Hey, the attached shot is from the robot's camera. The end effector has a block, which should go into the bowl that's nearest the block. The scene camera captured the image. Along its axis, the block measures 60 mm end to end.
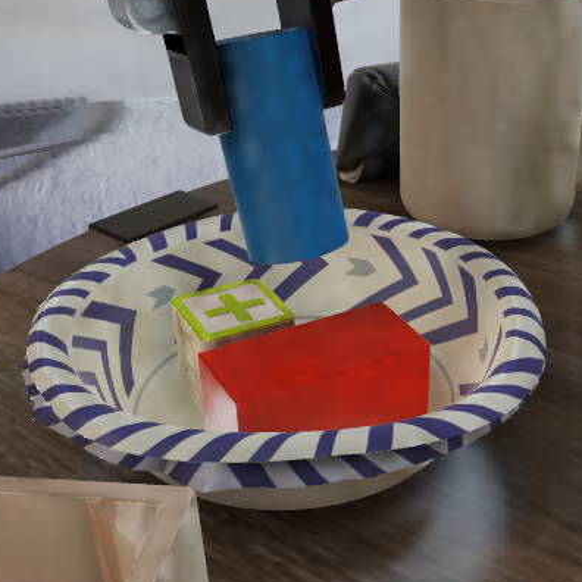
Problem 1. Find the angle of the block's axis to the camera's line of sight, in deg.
75

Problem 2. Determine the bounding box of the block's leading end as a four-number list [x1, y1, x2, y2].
[249, 232, 349, 265]

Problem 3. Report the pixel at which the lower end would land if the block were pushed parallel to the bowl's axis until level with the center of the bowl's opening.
(302, 304)

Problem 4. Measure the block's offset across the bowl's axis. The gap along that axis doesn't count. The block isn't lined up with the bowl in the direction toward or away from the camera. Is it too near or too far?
Too far

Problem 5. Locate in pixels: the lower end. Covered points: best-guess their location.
(299, 248)

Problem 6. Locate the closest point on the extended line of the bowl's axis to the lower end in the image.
(291, 251)

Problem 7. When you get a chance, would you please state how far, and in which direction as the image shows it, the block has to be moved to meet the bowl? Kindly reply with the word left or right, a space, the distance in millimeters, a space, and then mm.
left 2 mm

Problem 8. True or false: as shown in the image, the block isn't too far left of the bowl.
True

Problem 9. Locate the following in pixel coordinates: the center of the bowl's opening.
(295, 307)

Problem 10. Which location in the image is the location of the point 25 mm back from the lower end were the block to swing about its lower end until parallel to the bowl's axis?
(295, 166)

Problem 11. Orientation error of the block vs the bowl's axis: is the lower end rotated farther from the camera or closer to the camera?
closer

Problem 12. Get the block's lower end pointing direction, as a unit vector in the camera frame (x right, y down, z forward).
[0.16, 0.92, 0.35]

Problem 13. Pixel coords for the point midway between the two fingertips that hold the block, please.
(266, 115)

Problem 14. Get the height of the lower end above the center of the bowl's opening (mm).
19

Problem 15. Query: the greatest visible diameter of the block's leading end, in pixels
102

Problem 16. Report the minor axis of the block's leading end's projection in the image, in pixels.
26

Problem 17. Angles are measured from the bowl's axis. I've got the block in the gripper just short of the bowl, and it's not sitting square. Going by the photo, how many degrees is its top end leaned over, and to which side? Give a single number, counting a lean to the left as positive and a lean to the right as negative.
9°
